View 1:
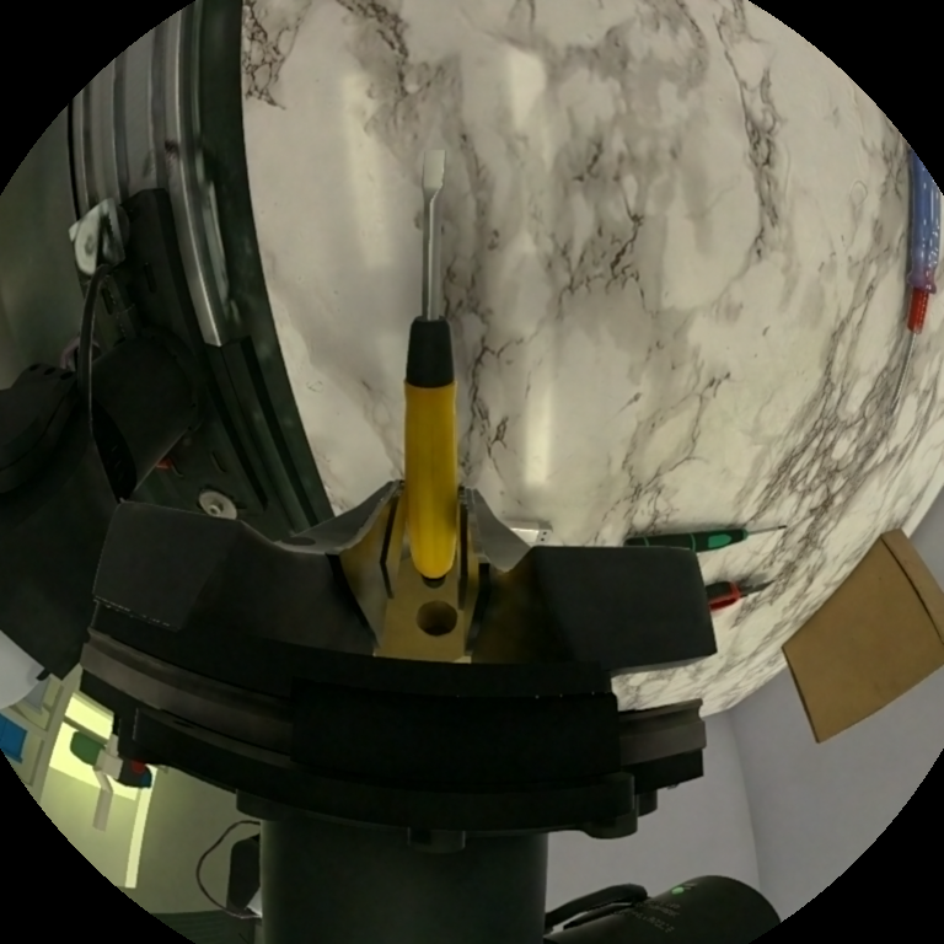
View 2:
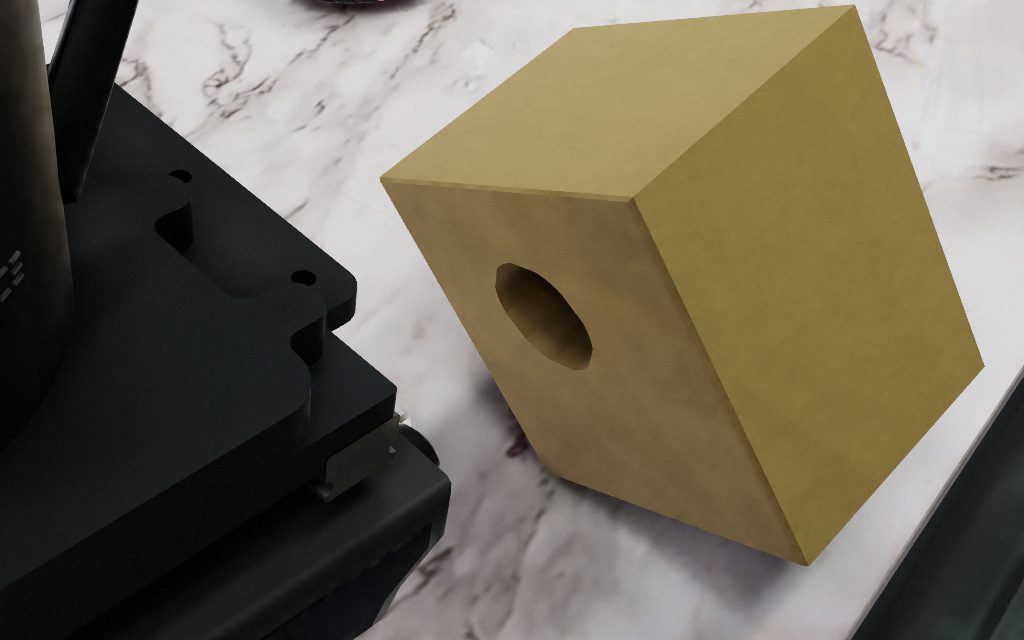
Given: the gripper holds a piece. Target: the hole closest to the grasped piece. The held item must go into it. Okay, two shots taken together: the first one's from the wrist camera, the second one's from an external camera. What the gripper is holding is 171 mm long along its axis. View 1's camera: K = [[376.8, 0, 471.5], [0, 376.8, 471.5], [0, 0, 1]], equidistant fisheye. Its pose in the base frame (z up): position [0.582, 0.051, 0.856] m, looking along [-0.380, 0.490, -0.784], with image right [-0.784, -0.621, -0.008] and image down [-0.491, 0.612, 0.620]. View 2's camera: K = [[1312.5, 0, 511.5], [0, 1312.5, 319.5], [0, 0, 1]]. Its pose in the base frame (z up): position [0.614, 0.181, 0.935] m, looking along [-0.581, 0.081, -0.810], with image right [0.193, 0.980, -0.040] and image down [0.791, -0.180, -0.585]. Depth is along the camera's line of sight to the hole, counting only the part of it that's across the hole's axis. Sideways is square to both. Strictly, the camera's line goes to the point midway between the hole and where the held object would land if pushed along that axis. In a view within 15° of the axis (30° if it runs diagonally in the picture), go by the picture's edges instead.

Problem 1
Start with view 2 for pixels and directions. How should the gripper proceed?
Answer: Move the piece 2.3 mm toward the top of the picture and 2.5 mm toward the viewer. Then guide it straight in.
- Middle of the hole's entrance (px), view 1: [436, 617]
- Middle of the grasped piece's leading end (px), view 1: [434, 582]
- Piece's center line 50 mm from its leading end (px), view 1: [431, 506]
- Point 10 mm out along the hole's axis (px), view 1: [436, 608]
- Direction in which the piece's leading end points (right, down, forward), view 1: [-0.05, 0.79, 0.61]
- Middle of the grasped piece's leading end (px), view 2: [423, 441]
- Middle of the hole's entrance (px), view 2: [542, 317]
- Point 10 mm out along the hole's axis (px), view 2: [501, 353]
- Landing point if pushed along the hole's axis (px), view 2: [547, 331]
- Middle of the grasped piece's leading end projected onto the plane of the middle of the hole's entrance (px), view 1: [435, 612]
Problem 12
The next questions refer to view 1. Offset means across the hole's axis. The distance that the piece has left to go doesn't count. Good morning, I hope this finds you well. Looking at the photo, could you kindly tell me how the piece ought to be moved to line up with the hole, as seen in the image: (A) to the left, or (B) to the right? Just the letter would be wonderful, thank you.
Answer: B
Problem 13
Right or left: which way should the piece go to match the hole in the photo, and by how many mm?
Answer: Right, 0.6 mm
